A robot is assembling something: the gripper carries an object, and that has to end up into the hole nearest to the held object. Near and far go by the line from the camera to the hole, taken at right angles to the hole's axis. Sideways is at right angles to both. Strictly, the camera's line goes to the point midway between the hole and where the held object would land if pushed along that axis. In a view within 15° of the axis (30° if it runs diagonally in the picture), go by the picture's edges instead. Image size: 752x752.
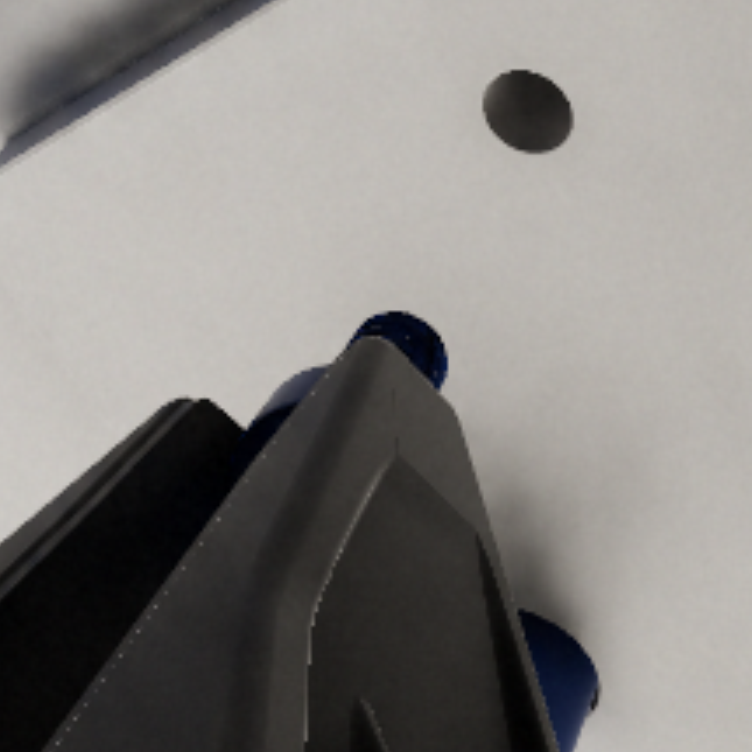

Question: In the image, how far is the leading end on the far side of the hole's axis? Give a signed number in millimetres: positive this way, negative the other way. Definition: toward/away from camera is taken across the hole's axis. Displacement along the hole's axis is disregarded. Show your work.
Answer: Leading end at [398, 358], hole at [526, 112]
Gap along the axis ≈ 35.9 mm
Pushed straight in, it lands at [529, 142]
Its miss has a component of 23.9 px further from the camera
Scale that way ≈ 8.37 px/mm
Offset = 23.9 / 8.37 = 2.9 mm
=> 2.9

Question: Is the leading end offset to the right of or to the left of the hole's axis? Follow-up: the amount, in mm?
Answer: Right, 1.8 mm

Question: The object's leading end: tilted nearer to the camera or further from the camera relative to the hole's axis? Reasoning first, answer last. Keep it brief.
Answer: If it were straight, the object would be seen about 43° from end-on
It's seen about 22° from end-on
Its tail end leans 43 - 22 = 21° nearer to the camera, so its leading end points further from the camera
=> Further
